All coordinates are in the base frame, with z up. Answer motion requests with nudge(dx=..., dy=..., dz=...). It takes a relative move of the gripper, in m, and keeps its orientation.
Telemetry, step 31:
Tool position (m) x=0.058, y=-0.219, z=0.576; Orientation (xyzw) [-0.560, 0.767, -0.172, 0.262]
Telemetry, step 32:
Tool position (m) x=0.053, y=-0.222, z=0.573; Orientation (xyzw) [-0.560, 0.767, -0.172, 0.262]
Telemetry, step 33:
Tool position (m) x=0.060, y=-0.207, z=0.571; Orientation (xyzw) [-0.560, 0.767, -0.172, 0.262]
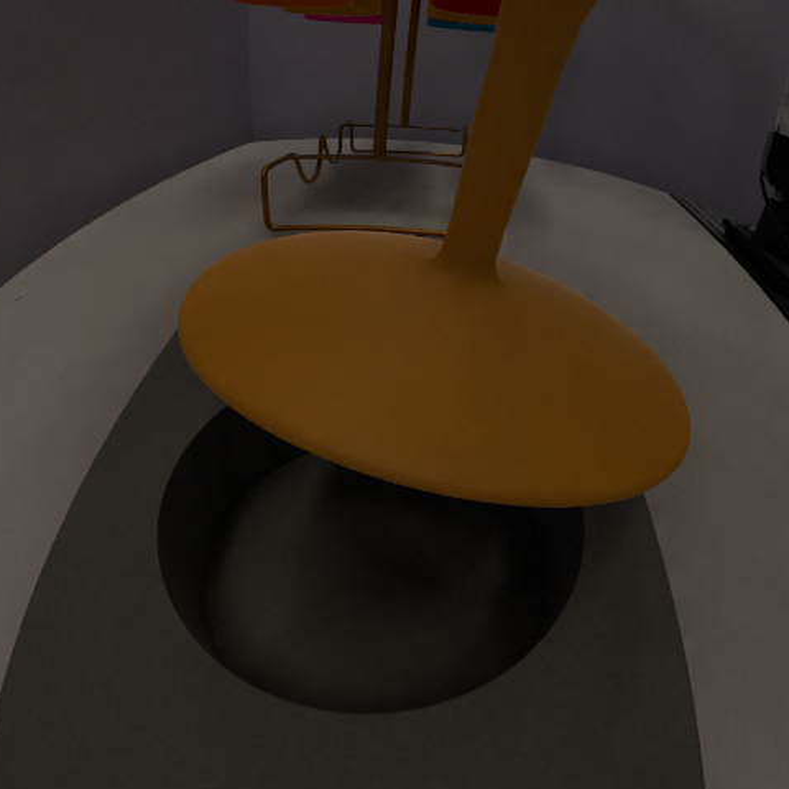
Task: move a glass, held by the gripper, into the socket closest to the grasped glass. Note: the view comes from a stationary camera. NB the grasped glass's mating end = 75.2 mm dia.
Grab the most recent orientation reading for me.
[-0.560, 0.767, -0.172, 0.262]

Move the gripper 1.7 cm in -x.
nudge(dx=-0.017, dy=0.000, dz=0.000)

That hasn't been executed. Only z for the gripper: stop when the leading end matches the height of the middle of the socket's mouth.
nudge(dx=0.000, dy=0.000, dz=-0.031)
